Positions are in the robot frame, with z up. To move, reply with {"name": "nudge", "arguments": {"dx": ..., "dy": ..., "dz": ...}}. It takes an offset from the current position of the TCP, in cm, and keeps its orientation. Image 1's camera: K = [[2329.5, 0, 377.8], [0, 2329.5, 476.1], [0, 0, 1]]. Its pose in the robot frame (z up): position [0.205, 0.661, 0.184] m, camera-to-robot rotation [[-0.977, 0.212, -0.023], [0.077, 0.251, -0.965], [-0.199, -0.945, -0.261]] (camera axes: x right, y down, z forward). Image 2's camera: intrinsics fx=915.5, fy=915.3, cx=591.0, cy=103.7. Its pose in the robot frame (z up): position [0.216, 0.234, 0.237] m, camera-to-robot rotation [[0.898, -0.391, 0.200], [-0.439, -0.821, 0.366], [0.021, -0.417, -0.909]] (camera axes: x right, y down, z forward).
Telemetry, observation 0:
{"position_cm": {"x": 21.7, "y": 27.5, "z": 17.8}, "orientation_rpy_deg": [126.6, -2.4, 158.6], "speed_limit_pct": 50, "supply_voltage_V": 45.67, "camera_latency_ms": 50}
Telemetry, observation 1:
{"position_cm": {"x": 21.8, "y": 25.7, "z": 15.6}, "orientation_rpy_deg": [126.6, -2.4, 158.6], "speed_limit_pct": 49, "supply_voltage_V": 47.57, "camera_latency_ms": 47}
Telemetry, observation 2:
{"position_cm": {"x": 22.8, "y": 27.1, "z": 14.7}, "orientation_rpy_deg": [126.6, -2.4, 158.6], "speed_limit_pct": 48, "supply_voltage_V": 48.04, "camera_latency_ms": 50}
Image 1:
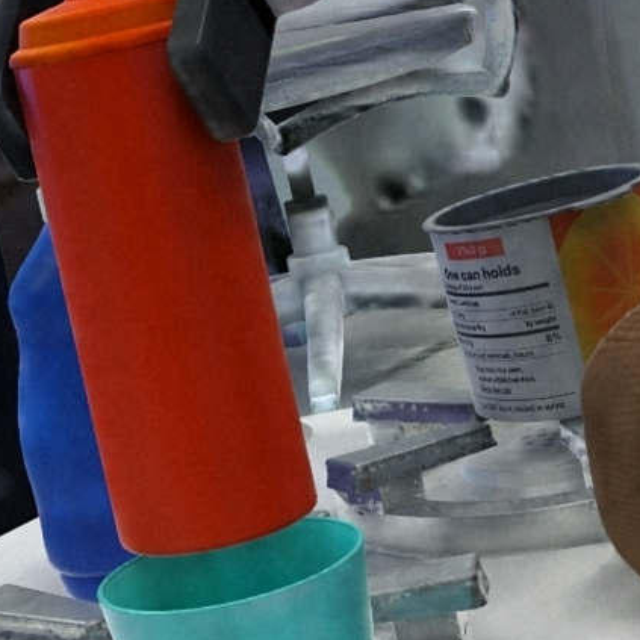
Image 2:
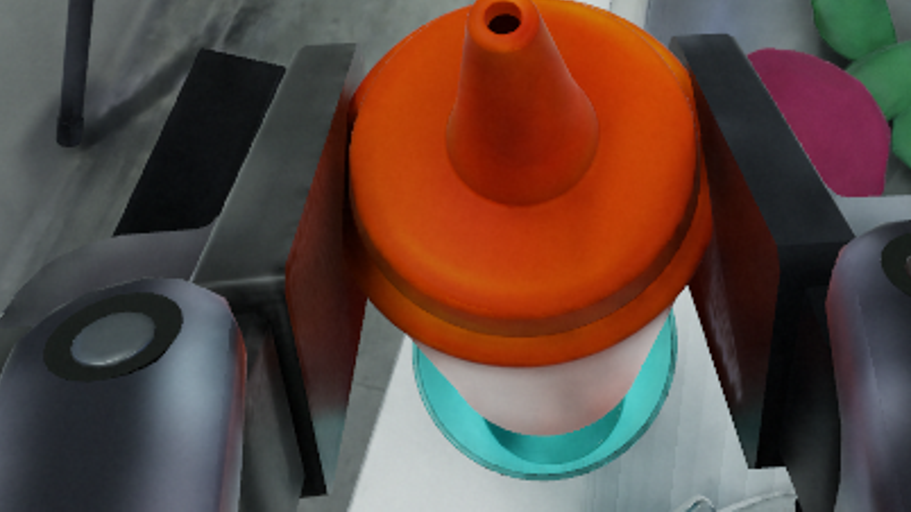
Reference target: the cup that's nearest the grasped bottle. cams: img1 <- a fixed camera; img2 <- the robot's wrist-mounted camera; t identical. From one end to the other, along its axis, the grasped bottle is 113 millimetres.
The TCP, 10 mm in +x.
{"name": "nudge", "arguments": {"dx": 1.0, "dy": 0.0, "dz": 0.0}}
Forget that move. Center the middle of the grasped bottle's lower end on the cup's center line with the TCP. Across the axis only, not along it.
{"name": "nudge", "arguments": {"dx": 0.0, "dy": 0.0, "dz": 0.0}}
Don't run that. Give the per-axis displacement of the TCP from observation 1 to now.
{"x": 1.0, "y": 1.4, "z": -0.9}
